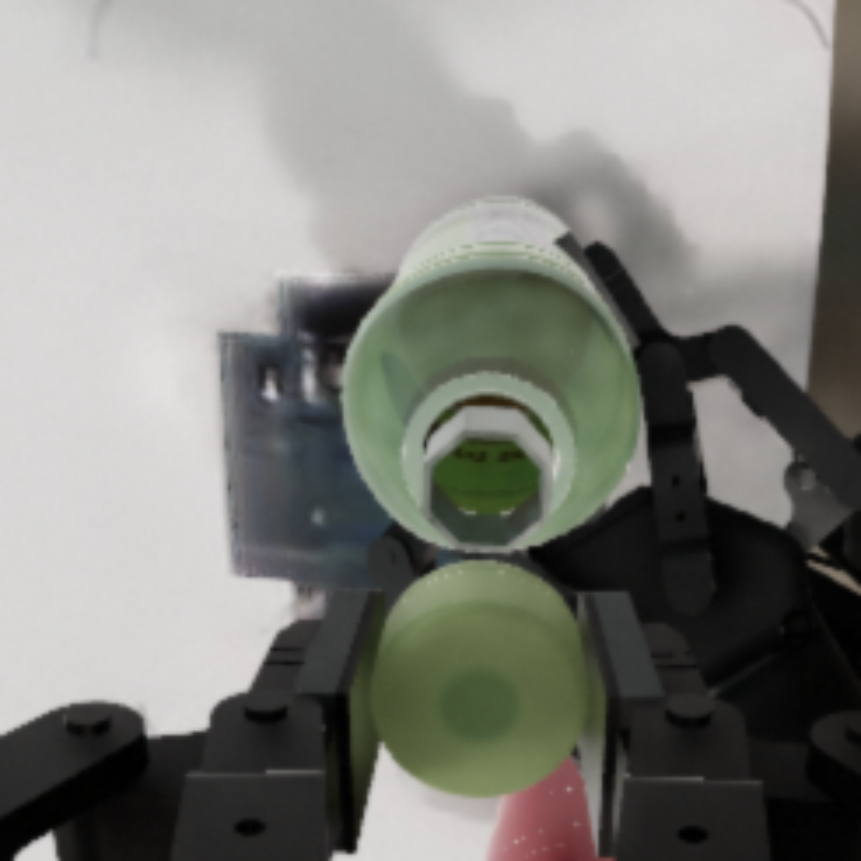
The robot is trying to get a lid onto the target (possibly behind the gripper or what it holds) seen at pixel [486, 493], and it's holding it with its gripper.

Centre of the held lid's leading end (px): [481, 656]
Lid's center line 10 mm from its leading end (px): [479, 683]
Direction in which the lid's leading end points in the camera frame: [0.03, -0.07, 1.00]
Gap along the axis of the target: 36.8 mm
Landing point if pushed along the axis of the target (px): [485, 554]
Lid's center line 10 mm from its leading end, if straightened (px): [479, 691]
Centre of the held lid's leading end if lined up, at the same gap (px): [482, 585]
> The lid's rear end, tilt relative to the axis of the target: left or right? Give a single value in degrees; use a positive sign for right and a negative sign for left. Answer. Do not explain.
0
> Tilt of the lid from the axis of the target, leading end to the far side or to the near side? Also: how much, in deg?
8 deg to the far side
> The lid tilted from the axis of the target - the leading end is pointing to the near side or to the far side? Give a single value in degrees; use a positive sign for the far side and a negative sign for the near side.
8
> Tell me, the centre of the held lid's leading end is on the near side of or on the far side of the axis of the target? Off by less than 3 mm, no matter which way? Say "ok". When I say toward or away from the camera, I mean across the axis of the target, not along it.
Far side
